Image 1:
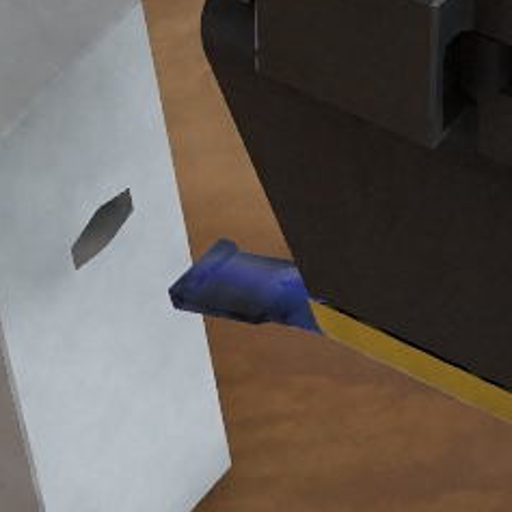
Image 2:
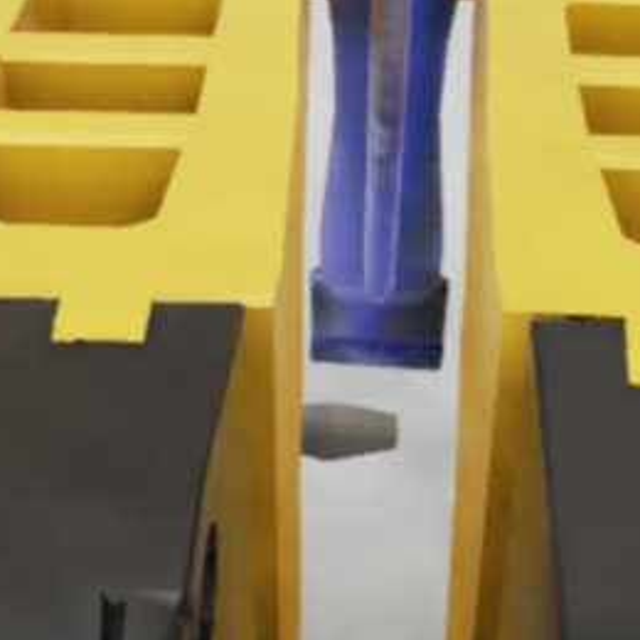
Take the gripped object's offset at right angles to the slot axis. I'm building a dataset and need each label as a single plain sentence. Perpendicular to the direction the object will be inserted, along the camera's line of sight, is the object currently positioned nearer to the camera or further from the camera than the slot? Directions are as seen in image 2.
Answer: It is positioned nearer to the camera.
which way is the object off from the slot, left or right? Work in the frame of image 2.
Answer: right
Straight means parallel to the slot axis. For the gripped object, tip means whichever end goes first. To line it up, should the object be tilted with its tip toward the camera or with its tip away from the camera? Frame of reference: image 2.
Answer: Tilt it 9° with its tip toward the camera.
